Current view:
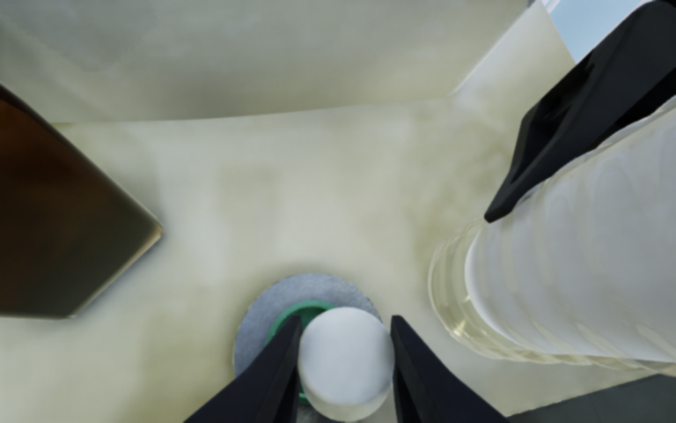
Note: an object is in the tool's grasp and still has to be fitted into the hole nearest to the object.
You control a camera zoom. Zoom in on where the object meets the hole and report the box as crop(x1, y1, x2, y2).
crop(220, 203, 440, 423)
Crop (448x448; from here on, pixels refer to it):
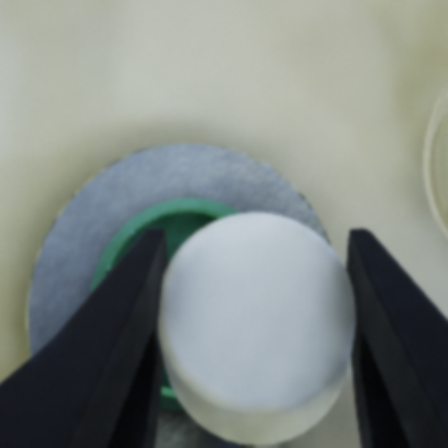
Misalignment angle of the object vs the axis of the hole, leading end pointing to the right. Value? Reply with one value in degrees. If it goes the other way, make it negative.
9
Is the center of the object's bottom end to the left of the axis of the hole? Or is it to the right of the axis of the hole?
right
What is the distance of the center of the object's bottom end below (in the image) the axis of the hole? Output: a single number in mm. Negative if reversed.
5.5
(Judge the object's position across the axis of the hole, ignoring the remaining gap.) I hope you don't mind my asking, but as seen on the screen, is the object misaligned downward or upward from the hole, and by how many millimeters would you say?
Downward, 5.5 mm
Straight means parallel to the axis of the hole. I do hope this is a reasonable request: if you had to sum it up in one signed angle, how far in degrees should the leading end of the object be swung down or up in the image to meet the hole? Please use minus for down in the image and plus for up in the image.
+25°
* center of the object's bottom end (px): (256, 338)
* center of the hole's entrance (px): (189, 298)
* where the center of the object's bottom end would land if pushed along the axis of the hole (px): (242, 330)
